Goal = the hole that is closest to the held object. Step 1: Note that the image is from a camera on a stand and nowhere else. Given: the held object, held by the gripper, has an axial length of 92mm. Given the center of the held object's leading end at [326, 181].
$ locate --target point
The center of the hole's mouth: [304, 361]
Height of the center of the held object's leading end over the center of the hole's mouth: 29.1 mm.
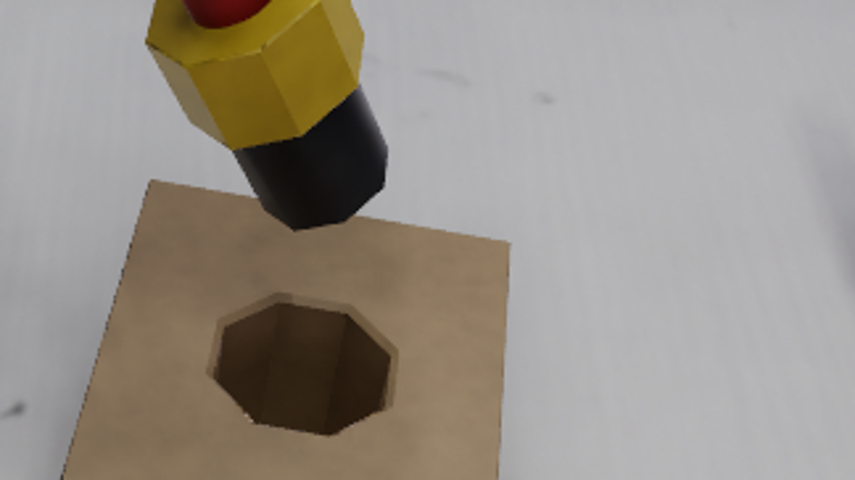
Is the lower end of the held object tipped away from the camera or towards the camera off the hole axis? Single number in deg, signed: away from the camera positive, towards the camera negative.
+8
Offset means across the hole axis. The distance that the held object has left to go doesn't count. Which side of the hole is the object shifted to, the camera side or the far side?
The far side, 3.4 mm.
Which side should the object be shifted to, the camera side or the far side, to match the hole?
The camera side, 3.4 mm.
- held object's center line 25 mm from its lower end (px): [251, 28]
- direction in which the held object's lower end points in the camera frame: [0.37, 0.54, 0.75]
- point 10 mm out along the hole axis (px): [313, 310]
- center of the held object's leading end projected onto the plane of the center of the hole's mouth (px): [298, 343]
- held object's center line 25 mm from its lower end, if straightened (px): [356, 8]
